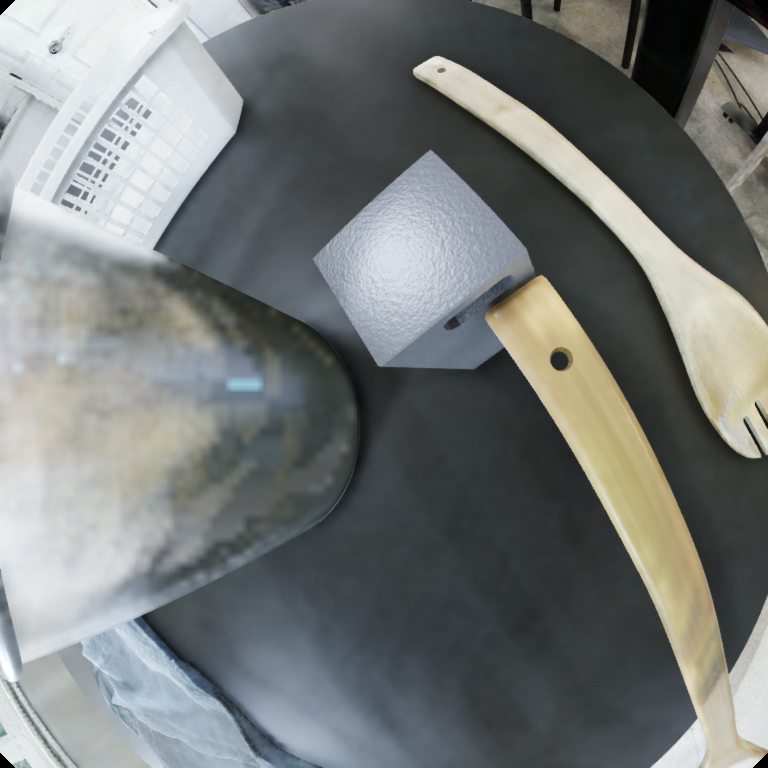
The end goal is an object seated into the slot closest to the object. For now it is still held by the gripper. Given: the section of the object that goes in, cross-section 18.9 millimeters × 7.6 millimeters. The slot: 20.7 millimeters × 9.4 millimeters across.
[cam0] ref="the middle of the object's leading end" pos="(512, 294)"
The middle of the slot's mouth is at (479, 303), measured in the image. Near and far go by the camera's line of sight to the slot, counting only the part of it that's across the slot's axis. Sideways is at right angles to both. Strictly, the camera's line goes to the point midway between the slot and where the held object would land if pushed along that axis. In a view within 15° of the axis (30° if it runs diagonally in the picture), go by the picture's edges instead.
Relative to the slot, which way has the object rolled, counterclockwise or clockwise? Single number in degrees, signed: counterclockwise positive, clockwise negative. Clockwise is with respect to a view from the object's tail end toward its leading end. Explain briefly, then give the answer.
Across its leading end, its midline runs from (482, 315) to (541, 274)
Matched to the slot, that would run from (483, 316) to (541, 272)
So it's rolled about 9° clockwise
Answer: -9
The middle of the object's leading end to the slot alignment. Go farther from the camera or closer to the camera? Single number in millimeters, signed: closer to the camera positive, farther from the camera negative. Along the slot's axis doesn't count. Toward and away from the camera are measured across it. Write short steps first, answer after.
Leading end at (512, 294), slot at (479, 303)
Gap along the axis ≈ 1.1 mm
Pushed straight in, it lands at (509, 291)
Its miss has a component of 8.0 px farther from the camera
Scale that way ≈ 1.11 px/mm
Offset = 8.0 / 1.11 = 7.2 mm
Answer: 7.2
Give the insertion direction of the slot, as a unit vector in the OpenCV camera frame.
[-0.50, -0.83, 0.24]
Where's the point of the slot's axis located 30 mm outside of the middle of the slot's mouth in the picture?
(553, 411)
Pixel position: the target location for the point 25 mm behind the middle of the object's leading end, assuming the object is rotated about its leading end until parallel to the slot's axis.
(571, 377)
